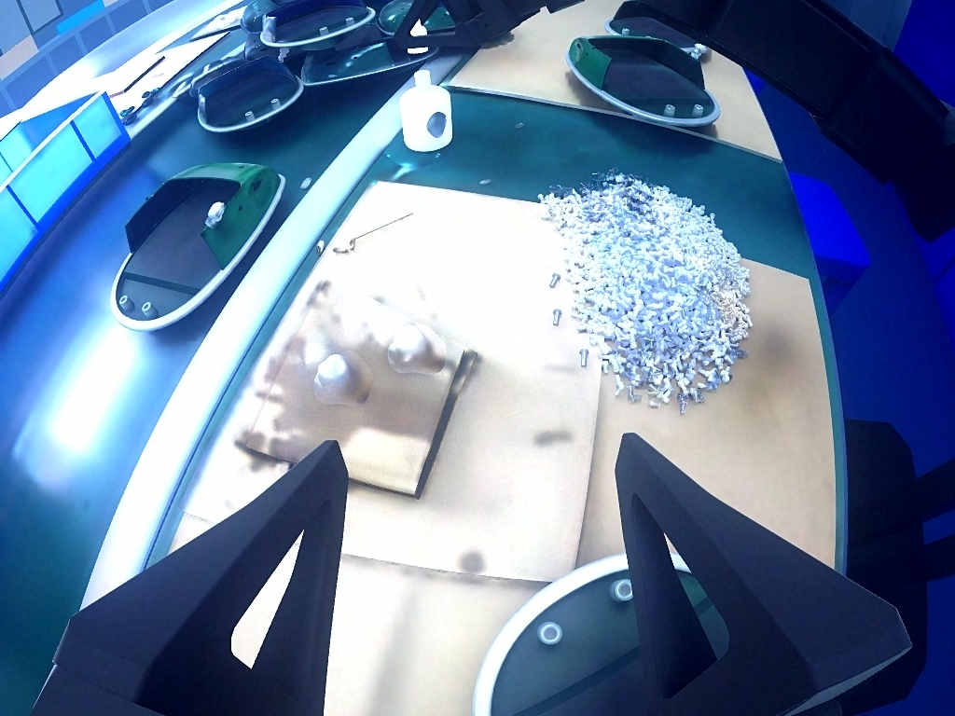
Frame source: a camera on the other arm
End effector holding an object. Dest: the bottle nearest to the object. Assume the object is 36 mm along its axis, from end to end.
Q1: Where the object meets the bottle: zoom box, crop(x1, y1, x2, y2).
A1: crop(360, 0, 460, 100)
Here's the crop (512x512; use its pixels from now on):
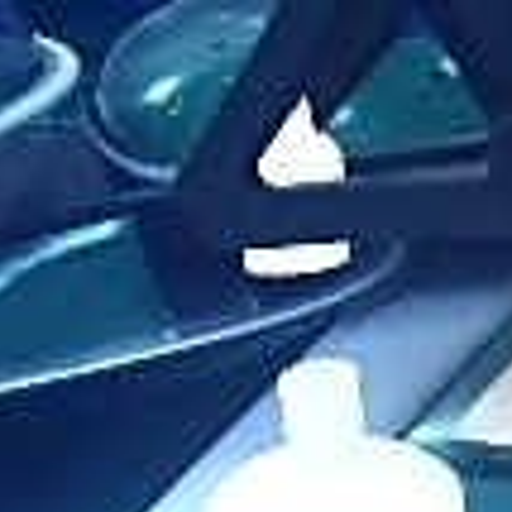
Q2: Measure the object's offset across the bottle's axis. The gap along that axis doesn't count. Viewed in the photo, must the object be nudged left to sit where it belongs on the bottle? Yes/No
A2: No
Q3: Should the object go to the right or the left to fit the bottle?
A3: It should go to the right.
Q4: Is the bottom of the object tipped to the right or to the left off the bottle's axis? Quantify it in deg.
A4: Left, 1 degree
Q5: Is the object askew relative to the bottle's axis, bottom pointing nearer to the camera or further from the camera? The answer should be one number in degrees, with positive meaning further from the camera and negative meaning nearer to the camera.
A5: -5
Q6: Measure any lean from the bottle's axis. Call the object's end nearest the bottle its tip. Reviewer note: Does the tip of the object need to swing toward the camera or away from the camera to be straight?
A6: The tip needs to swing 5° away from the camera.
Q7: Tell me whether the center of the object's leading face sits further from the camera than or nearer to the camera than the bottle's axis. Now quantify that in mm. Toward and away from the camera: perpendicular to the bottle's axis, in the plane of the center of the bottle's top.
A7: Hard to tell from this view: probably between 6 mm nearer and 4 mm further. I'd look again from closer, or from another side.
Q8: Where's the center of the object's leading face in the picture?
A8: (296,260)
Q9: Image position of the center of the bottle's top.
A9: (317,373)
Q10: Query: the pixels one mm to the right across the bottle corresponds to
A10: 6.0
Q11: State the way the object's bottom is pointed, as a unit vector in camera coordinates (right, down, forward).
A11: [0.02, 0.59, 0.81]
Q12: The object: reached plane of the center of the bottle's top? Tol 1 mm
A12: No
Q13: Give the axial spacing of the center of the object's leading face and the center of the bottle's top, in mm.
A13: 22 mm
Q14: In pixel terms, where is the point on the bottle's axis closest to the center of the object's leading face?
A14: (304,255)
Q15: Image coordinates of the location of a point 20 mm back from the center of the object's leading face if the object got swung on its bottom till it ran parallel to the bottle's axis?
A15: (284,151)
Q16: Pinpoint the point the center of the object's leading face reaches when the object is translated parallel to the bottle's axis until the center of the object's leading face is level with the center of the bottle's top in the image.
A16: (310,378)
